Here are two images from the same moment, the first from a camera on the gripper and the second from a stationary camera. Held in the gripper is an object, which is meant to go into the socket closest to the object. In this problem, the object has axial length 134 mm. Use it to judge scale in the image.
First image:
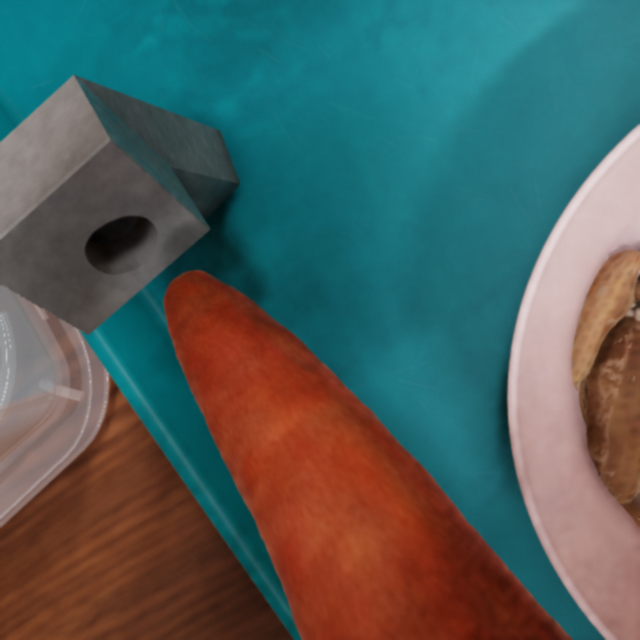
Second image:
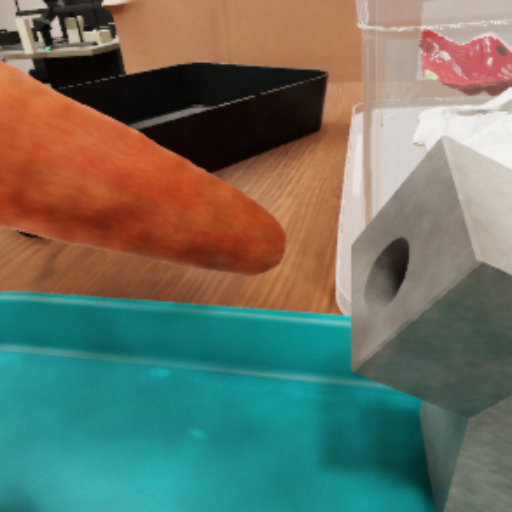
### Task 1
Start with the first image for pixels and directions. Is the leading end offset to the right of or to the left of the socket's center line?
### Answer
right

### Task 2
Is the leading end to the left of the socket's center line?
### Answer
no
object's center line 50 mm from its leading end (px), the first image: (325, 504)
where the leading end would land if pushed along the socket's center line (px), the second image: (390, 302)
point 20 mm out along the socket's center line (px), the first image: (157, 314)

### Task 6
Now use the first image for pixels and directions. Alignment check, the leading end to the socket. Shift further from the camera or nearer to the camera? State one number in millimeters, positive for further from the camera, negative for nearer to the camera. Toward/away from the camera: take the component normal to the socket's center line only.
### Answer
2.8

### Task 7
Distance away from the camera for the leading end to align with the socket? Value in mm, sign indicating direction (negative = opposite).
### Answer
2.8
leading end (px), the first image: (183, 282)
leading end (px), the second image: (284, 256)
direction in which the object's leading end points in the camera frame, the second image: [0.90, 0.37, 0.23]
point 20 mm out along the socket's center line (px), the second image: (280, 227)
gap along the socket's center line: 18.9 mm
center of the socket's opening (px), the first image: (122, 245)
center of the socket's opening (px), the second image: (386, 274)
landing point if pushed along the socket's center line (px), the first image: (148, 219)
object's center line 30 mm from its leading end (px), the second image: (93, 172)

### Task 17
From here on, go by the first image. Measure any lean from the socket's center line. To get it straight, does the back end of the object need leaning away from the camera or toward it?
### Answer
Away from the camera

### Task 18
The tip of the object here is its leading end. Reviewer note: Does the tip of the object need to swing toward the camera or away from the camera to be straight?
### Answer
The tip needs to swing 3.8° toward the camera.
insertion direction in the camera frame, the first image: [-0.46, -0.65, 0.61]

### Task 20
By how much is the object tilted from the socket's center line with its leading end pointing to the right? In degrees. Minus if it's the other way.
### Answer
-2.1

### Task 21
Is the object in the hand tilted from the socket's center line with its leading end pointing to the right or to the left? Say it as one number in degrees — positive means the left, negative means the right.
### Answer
2.1

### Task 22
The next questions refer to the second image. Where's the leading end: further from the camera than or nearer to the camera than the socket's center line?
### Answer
nearer

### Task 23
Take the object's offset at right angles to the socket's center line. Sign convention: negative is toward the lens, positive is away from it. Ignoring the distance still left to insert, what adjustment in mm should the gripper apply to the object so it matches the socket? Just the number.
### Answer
5.7
